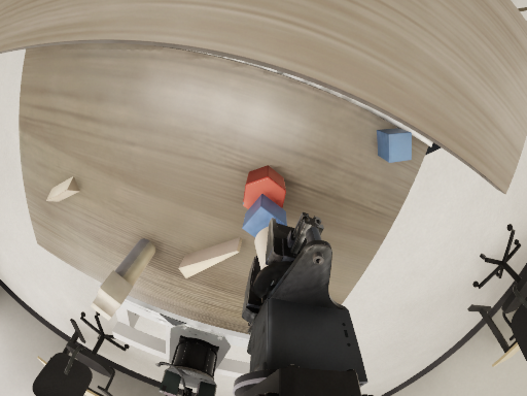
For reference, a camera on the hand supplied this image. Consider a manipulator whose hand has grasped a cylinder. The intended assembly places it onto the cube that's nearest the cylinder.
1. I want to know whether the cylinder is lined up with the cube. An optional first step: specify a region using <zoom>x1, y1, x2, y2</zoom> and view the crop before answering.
<zoom>180, 150, 310, 280</zoom>
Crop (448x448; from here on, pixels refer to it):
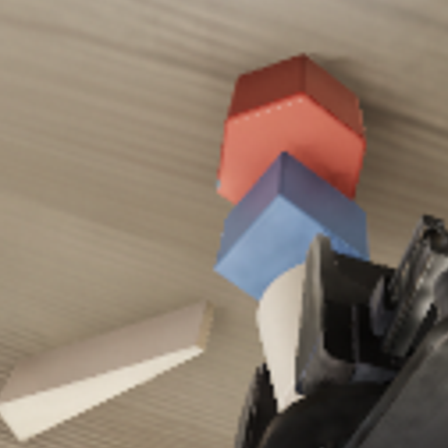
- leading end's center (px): [322, 311]
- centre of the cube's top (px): [292, 268]
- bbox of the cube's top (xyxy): [209, 194, 376, 334]
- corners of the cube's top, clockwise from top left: [279, 194], [376, 265], [303, 334], [209, 270]
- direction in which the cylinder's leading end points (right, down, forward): [-0.19, -0.48, 0.86]
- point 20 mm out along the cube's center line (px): [289, 313]
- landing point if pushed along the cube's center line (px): [322, 256]
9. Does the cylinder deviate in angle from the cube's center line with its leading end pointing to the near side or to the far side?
near side
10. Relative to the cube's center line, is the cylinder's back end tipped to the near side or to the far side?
far side
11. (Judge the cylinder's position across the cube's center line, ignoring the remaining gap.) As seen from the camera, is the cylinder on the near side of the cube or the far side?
near
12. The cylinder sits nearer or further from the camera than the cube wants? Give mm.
Nearer, 3.7 mm.
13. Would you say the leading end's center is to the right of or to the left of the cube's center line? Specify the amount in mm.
right, 7.3 mm
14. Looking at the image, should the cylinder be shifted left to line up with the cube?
Yes
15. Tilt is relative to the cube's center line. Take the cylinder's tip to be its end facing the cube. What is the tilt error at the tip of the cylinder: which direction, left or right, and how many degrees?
Left, 13°
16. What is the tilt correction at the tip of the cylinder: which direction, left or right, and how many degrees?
Right, 13°
